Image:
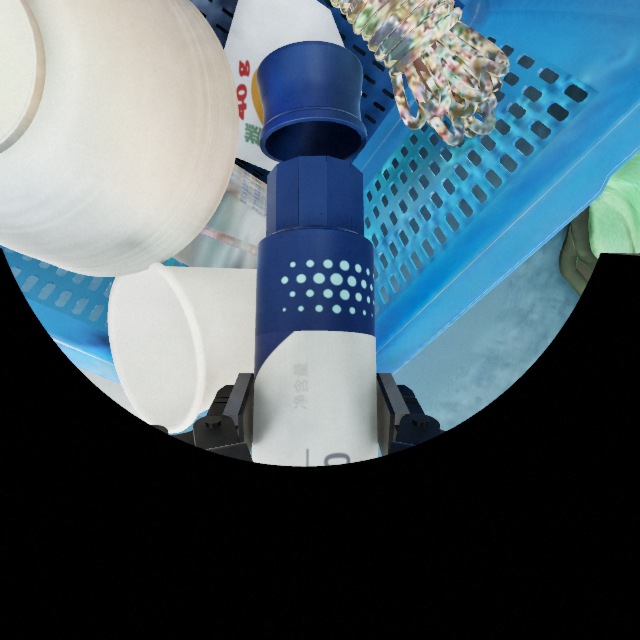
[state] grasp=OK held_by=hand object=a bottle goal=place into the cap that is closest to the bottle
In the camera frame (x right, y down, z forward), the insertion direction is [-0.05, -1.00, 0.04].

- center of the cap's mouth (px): (313, 145)
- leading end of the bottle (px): (315, 180)
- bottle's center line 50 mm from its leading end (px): (315, 293)
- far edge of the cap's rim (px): (314, 164)
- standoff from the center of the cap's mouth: 17.7 mm
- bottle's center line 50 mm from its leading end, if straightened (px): (321, 295)
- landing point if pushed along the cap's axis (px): (313, 140)
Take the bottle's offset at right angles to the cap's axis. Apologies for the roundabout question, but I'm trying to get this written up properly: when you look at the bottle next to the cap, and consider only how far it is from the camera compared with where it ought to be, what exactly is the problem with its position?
It's too close to the camera
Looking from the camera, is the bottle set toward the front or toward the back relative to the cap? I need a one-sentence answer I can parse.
It is set toward the front.
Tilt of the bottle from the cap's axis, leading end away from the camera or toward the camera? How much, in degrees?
away, 7 degrees
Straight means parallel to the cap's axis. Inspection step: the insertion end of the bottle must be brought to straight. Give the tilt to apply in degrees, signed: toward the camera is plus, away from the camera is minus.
7°
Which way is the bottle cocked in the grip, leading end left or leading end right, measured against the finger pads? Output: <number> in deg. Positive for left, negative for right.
0
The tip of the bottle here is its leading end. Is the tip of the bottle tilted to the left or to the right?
The tip is tilted to the right.
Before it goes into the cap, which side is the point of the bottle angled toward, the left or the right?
It's angled toward the right.
